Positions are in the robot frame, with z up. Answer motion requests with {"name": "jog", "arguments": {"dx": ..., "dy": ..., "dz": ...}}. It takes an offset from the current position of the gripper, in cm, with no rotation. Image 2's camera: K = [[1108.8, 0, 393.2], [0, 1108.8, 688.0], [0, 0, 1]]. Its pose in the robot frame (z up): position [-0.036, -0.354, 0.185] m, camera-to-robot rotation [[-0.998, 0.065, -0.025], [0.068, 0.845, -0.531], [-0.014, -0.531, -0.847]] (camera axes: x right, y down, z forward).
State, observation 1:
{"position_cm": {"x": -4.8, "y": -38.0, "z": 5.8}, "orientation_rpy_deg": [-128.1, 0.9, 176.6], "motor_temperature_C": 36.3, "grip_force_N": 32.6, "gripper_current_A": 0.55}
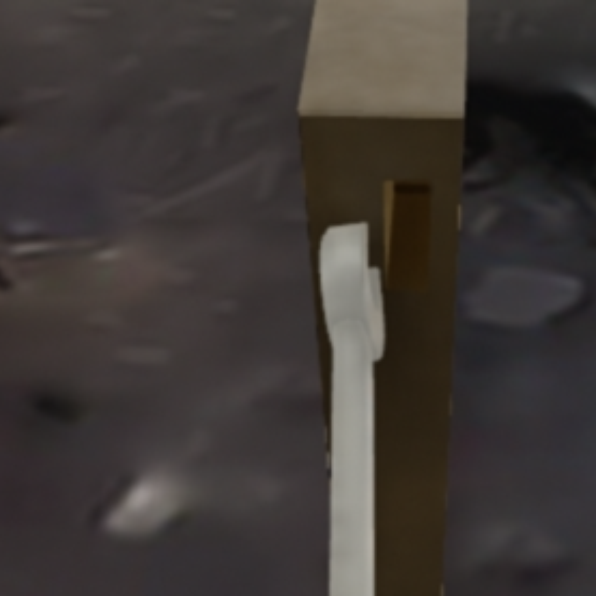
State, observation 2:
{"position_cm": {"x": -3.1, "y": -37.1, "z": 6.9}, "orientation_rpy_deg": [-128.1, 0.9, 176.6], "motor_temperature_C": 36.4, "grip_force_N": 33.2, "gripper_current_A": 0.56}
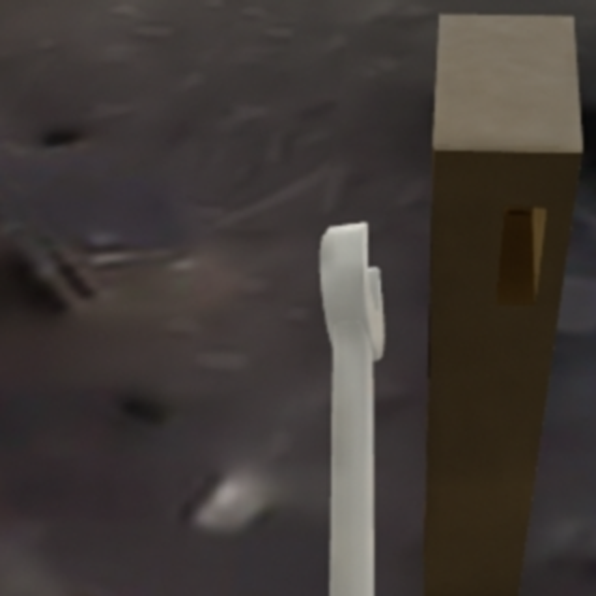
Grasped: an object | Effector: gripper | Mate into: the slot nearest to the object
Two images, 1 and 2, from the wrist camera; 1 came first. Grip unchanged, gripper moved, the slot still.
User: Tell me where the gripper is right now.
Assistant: {"x": -3.1, "y": -37.1, "z": 6.9}
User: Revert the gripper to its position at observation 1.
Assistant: {"name": "jog", "arguments": {"dx": -1.7, "dy": -0.9, "dz": -1.1}}
